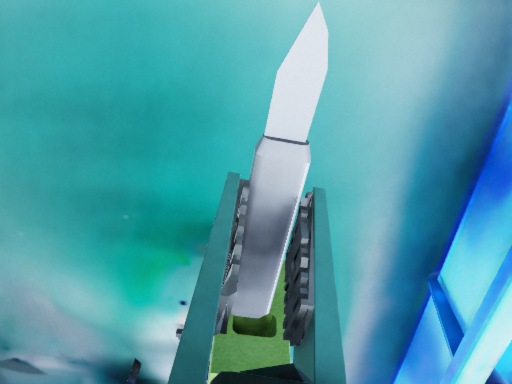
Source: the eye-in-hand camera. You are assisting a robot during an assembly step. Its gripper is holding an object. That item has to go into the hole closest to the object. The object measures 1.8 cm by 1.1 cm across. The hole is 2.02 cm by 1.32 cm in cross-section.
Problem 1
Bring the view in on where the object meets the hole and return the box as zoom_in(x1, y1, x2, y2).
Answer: zoom_in(80, 94, 370, 384)
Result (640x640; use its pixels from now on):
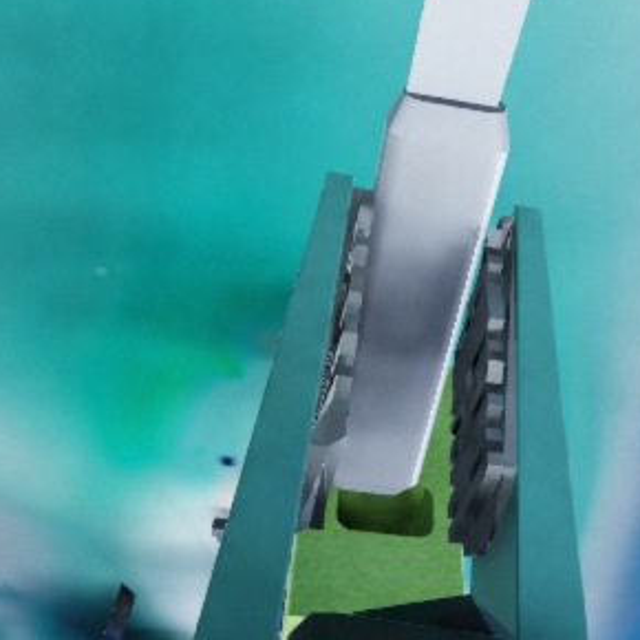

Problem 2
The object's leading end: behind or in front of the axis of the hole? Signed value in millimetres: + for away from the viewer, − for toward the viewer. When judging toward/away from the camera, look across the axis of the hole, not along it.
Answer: -11.3

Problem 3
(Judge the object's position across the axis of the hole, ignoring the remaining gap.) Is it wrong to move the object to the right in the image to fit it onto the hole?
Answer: No

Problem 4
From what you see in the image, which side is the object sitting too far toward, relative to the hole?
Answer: The left

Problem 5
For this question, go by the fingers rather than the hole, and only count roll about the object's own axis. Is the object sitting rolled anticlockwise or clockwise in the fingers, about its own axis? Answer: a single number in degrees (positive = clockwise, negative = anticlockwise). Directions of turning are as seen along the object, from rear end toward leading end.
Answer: -2

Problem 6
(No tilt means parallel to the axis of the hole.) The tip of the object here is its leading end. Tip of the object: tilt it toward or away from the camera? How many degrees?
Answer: Away, 4°

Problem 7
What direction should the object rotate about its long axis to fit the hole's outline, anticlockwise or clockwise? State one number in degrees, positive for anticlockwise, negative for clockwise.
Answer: 0

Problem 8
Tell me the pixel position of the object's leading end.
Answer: (366, 475)

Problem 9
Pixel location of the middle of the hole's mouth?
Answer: (385, 506)

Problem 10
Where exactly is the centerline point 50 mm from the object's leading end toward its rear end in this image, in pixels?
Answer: (419, 250)

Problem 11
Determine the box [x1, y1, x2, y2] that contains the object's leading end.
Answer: [324, 453, 407, 498]

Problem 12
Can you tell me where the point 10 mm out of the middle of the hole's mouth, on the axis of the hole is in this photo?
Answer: (393, 475)

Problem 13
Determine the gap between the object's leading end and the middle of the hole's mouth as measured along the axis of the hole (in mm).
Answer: 21.5 mm

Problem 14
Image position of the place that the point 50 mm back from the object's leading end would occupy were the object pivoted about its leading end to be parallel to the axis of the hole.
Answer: (411, 261)

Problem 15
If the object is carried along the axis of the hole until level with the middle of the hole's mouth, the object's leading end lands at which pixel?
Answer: (351, 547)
